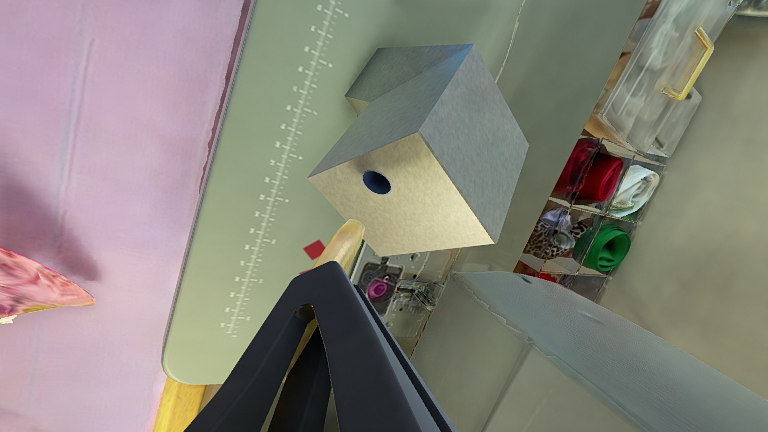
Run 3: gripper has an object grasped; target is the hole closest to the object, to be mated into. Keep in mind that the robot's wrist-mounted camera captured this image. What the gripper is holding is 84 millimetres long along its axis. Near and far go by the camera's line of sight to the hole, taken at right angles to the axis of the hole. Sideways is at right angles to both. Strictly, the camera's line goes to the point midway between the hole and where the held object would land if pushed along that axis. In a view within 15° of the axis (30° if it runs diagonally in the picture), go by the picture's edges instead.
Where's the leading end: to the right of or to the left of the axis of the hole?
right
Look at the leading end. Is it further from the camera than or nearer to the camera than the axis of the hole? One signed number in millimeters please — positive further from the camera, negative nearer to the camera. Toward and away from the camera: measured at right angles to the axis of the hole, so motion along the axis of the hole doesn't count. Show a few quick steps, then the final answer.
Leading end at (357, 223), hole at (376, 183)
Gap along the axis ≈ 14.6 mm
Pushed straight in, it lands at (377, 192)
Its miss has a component of 7.8 px further from the camera
Scale that way ≈ 1.8 px/mm
Offset = 7.8 / 1.8 = 4.3 mm
So: 4.3
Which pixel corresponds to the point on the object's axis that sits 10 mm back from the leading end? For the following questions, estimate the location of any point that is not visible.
(343, 247)
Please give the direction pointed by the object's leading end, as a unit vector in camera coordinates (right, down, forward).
[0.42, -0.74, 0.53]
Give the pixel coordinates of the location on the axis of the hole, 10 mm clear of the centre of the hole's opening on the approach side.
(363, 203)
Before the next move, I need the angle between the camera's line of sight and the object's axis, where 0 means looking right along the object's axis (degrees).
61
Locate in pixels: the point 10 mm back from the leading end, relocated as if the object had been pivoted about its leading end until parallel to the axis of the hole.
(342, 246)
